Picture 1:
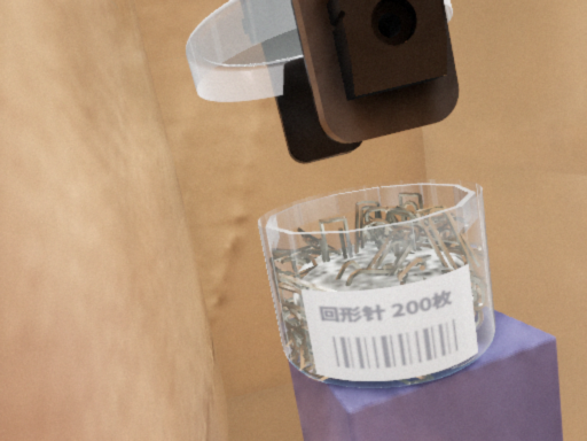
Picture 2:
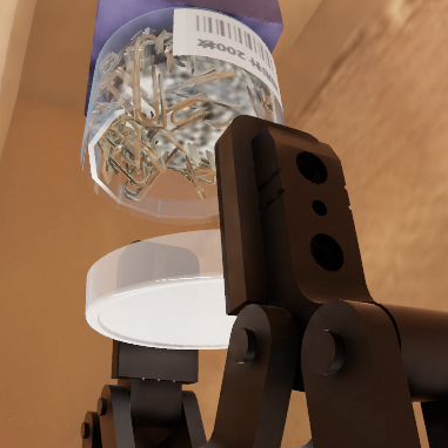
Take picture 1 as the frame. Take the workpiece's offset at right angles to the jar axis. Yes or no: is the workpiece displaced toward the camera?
Yes
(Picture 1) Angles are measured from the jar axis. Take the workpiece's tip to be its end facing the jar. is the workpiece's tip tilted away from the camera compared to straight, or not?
no
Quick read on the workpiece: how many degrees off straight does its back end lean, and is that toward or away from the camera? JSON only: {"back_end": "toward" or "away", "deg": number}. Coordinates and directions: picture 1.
{"back_end": "away", "deg": 6}
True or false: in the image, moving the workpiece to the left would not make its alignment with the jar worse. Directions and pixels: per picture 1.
False
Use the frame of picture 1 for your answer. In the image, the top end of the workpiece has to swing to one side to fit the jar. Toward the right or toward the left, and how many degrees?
Toward the right, 6°
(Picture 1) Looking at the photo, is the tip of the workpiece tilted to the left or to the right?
To the right.
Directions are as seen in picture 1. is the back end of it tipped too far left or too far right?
left
